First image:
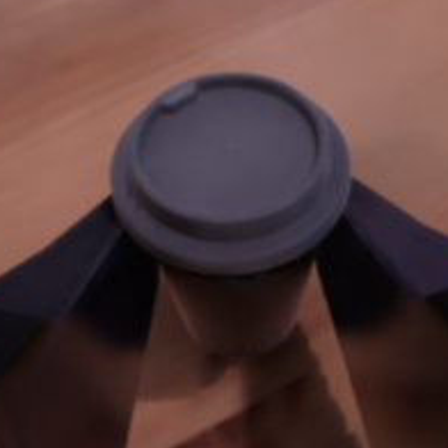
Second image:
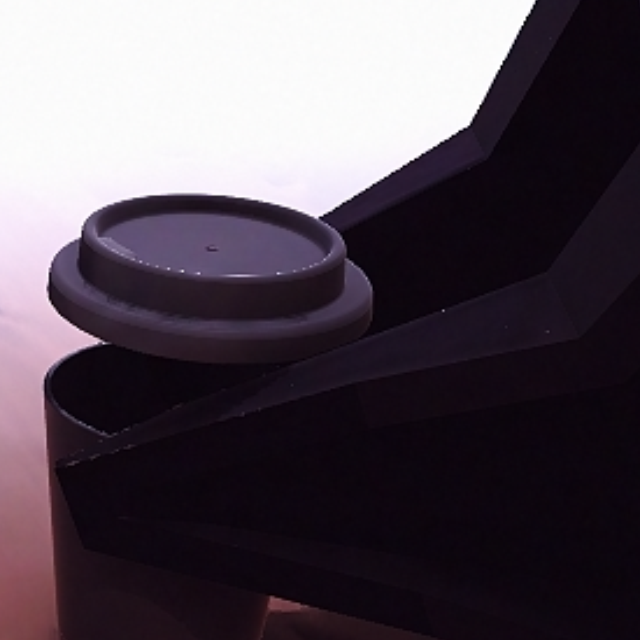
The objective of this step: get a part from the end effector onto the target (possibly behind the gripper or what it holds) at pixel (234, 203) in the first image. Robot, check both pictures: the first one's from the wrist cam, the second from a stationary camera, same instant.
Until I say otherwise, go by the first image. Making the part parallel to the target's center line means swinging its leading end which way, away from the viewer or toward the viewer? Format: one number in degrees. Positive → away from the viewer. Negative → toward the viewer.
-1

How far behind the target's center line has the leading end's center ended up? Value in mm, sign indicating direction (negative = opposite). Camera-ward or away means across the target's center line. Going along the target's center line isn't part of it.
-3

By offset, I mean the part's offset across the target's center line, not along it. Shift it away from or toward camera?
Away
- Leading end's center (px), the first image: (230, 173)
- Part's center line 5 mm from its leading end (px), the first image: (229, 153)
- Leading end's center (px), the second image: (207, 299)
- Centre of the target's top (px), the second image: (175, 388)
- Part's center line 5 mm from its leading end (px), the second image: (210, 257)
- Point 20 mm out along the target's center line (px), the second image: (184, 226)
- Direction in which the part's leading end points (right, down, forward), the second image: [-0.03, 0.95, 0.32]
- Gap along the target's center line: 12 mm
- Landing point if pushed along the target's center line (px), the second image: (201, 391)
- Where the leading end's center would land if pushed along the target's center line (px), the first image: (233, 217)

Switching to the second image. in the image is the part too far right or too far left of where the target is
too far right
